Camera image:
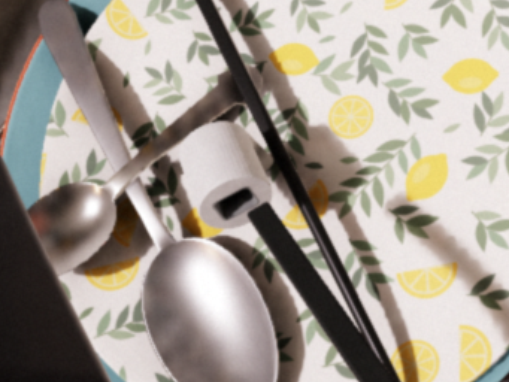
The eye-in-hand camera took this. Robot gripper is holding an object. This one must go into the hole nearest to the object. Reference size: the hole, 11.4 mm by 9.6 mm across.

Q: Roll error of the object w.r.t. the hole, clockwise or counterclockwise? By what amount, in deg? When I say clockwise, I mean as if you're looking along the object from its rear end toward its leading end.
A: clockwise, 7°
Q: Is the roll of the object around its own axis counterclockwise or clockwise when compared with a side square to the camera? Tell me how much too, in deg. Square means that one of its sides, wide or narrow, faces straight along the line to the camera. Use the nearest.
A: clockwise, 5°
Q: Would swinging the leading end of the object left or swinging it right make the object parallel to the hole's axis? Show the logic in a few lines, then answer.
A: Leading end at (258, 211)
50 mm back along its center line: (351, 345)
If it were straight, that would be at (323, 360)
The difference has a component of 31.9 px right
At about 4.14 px/mm, that's 31.9 / 4.14 = 7.7 mm
Its rear end leans asin(7.7 / 50) = 9° that way, so its leading end points left
Final answer: right
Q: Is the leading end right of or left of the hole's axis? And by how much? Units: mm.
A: right, 5.2 mm
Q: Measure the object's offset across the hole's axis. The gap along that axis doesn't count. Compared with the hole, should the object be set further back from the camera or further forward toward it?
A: Further back
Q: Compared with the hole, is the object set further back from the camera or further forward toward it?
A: Further forward
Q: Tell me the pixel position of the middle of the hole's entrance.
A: (236, 203)
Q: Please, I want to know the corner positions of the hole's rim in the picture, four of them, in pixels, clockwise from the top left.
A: (212, 204), (246, 186), (259, 202), (225, 220)
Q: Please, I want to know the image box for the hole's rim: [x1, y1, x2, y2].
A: [212, 186, 259, 220]
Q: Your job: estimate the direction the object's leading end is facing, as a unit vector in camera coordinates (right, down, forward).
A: [-0.45, -0.55, 0.70]
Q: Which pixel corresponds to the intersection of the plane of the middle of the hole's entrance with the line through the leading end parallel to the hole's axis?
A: (244, 178)
